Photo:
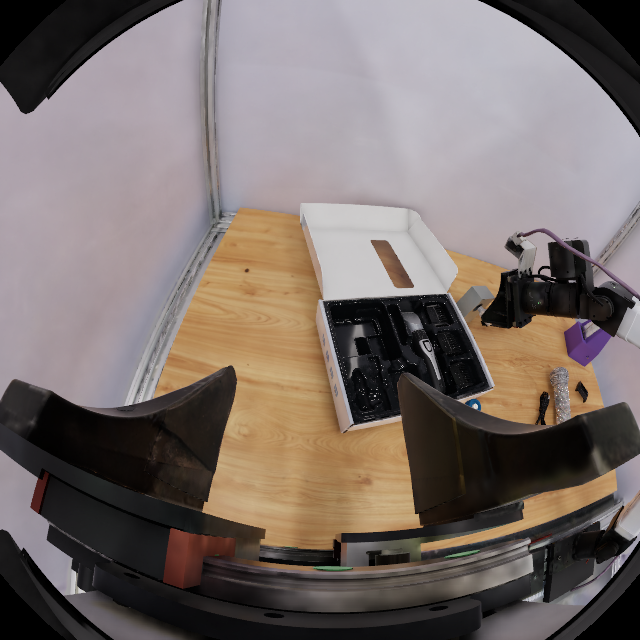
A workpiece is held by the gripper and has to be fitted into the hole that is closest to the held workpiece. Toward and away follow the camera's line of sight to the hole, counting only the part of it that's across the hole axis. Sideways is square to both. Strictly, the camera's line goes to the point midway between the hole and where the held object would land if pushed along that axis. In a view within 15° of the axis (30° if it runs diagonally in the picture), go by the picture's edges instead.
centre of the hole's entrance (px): (477, 307)
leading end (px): (479, 307)
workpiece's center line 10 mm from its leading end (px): (482, 311)
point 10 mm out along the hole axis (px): (480, 311)
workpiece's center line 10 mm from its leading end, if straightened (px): (482, 311)
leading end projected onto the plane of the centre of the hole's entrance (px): (478, 306)
